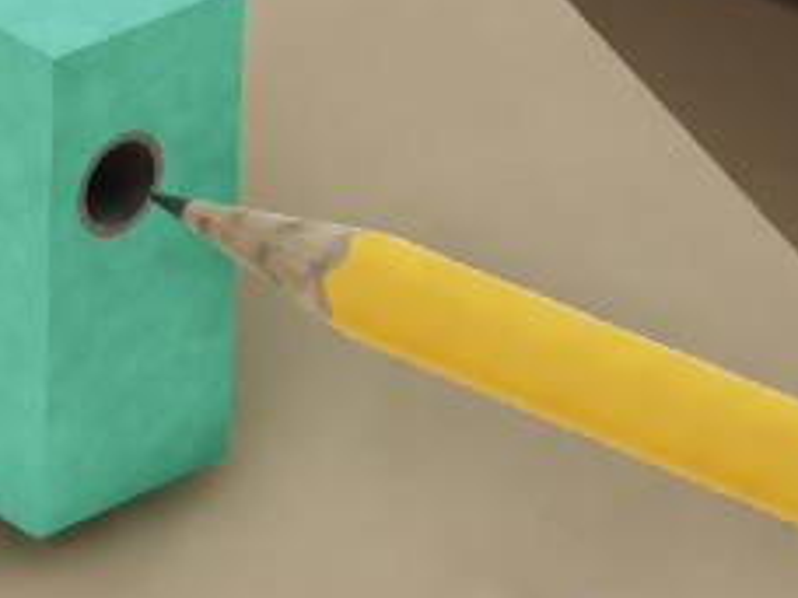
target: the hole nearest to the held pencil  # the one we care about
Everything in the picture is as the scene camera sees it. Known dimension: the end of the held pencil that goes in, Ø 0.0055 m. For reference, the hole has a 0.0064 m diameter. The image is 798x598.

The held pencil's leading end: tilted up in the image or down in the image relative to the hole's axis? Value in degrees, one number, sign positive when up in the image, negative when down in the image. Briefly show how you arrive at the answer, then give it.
Leading end at [151, 196]
50 mm back along its center line: [704, 423]
If it were straight, that would be at [685, 491]
The difference has a component of 68.6 px up in the image
At about 15.84 px/mm, that's 68.6 / 15.84 = 4.3 mm
Its rear end leans asin(4.3 / 50) = 5° that way, so its leading end points down in the image
So: -5
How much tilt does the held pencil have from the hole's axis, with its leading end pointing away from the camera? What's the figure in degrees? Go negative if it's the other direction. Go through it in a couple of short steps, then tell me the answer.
If it were straight, the held pencil would be seen about 50° from end-on
It's seen about 49° from end-on
Its rear end leans 50 - 49 = 1° toward the camera, so its leading end points away from the camera
So: +1
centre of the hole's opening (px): [120, 184]
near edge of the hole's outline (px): [93, 169]
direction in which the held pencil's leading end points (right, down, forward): [-0.72, -0.31, 0.62]
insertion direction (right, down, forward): [-0.70, -0.40, 0.60]
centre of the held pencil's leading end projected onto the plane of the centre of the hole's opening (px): [122, 180]
